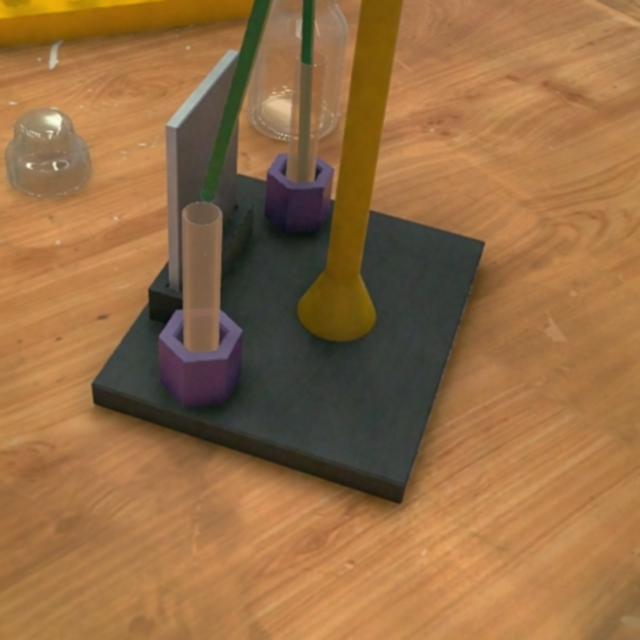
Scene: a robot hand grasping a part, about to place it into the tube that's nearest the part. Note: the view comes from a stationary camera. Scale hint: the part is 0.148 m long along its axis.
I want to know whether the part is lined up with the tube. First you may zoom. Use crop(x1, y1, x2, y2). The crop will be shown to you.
crop(120, 100, 270, 250)
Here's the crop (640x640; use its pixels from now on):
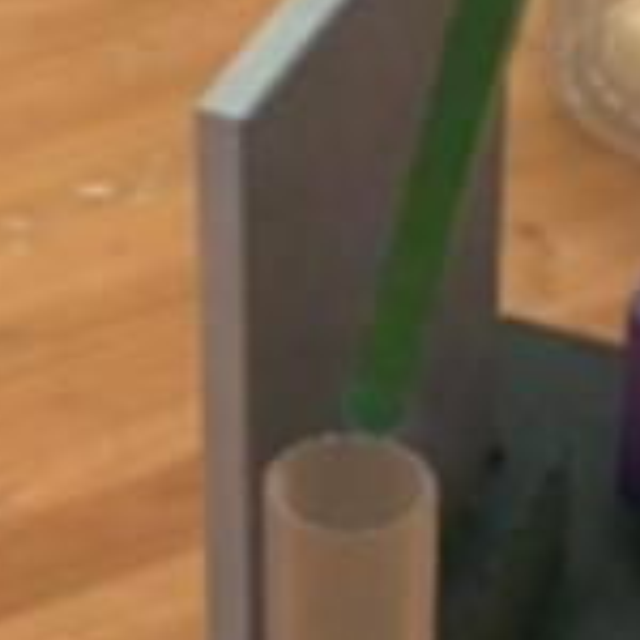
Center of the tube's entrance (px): [350, 484]
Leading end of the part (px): [369, 427]
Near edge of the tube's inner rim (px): [349, 530]
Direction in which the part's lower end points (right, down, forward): [-0.28, 0.57, 0.77]
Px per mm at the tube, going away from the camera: 8.5
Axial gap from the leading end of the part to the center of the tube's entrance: 3.7 mm
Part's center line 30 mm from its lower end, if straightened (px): [374, 76]
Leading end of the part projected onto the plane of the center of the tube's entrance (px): [369, 467]
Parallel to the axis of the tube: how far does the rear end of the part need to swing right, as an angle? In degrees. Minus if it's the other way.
-10
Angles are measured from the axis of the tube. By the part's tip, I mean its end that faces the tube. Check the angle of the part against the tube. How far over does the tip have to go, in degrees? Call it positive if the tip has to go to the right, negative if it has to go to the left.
+10°
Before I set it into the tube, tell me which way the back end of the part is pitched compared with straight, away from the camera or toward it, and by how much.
Toward the camera by 9°
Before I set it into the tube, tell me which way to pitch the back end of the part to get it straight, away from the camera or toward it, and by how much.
Away from the camera by 9°
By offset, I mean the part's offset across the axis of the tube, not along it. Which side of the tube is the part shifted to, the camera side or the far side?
The far side, 2.1 mm.
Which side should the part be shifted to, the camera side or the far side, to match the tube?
The camera side, 2.1 mm.
